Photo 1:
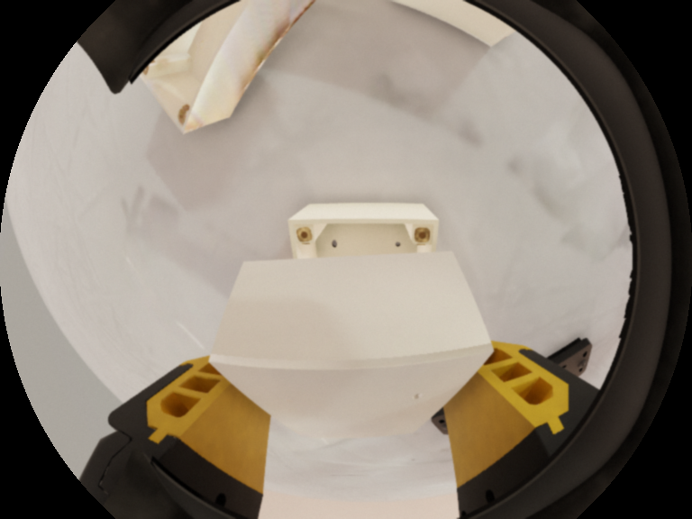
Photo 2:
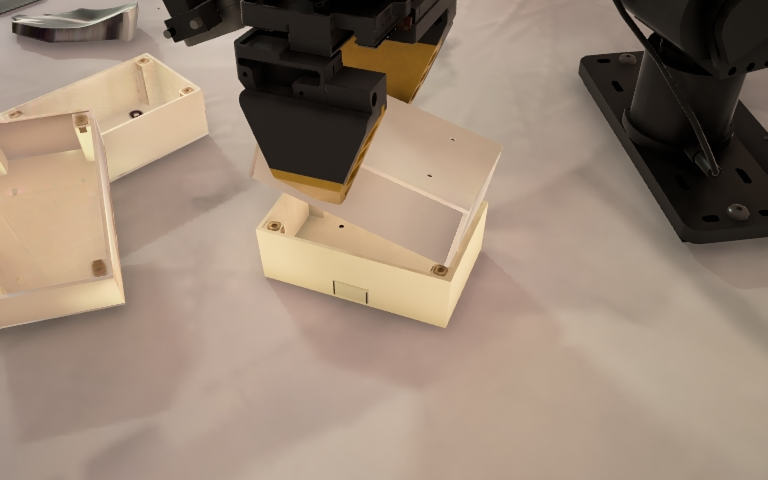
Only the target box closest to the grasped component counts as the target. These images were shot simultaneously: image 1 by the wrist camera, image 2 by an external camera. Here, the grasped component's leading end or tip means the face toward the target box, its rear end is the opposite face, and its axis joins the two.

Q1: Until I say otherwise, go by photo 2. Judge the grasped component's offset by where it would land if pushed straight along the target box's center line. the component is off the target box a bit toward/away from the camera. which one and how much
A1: toward, 3.1 mm

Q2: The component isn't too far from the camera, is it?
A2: No, it isn't.

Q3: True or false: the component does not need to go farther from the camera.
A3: False

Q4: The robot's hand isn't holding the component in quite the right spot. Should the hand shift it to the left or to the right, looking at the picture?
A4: It should shift it to the right.

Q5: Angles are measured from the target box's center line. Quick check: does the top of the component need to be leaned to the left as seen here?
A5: Yes.

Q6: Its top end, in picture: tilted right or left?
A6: right

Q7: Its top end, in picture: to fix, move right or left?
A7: left
